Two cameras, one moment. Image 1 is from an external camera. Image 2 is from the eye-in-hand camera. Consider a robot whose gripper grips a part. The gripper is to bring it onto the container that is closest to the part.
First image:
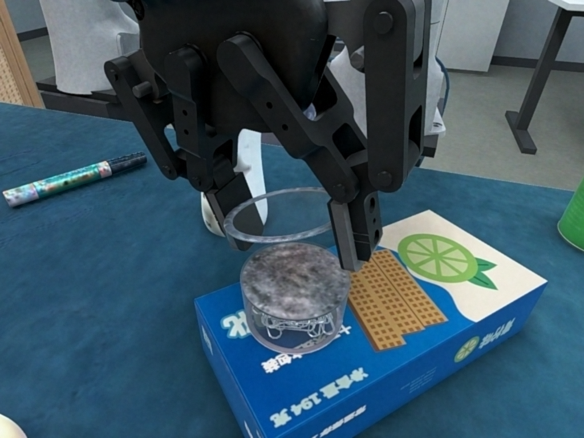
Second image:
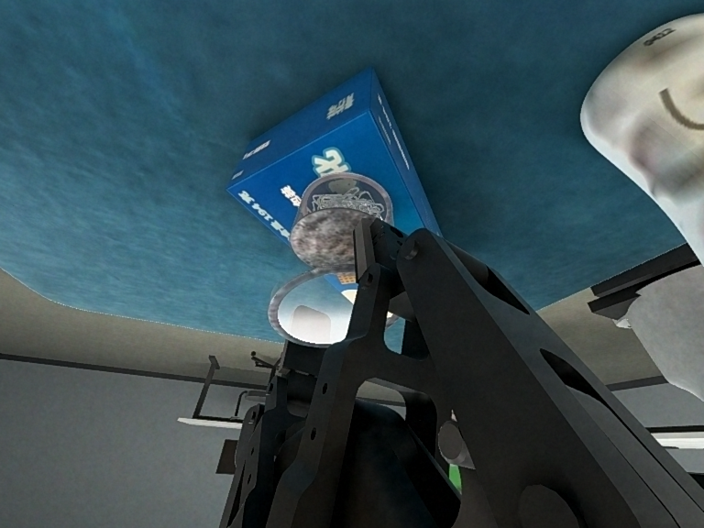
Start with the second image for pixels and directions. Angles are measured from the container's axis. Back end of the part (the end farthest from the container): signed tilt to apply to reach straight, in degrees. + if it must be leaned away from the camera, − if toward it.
11°
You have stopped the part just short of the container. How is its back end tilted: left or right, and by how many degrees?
Right, 11°
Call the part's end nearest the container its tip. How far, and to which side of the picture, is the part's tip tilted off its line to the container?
11° to the left
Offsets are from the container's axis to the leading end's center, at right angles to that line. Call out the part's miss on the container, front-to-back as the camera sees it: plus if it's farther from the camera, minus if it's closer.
-3.9 mm
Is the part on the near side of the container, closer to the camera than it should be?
Yes
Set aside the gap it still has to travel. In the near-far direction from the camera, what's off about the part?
It's too near the camera.
